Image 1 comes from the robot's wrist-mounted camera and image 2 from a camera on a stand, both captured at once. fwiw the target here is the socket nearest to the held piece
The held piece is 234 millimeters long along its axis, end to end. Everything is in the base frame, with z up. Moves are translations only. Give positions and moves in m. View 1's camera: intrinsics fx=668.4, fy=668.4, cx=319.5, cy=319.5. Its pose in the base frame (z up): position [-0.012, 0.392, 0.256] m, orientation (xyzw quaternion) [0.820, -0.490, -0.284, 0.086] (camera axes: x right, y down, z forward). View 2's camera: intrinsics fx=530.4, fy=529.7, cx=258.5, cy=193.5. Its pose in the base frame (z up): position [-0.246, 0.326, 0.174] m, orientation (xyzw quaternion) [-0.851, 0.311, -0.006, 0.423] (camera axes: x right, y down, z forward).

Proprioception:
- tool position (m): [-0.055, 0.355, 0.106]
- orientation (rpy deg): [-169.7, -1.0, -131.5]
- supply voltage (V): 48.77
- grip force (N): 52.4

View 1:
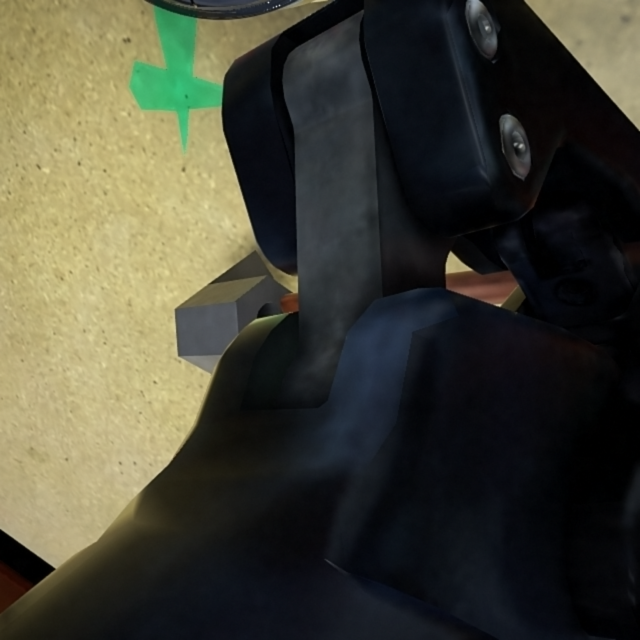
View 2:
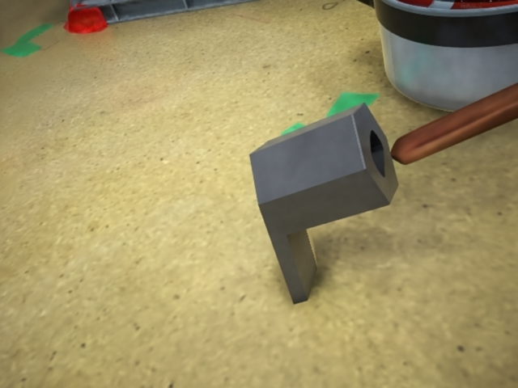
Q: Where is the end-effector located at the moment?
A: [-0.055, 0.355, 0.106]
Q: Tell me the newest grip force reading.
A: 52.4 N
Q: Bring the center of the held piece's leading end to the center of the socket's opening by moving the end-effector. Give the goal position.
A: [-0.060, 0.356, 0.111]
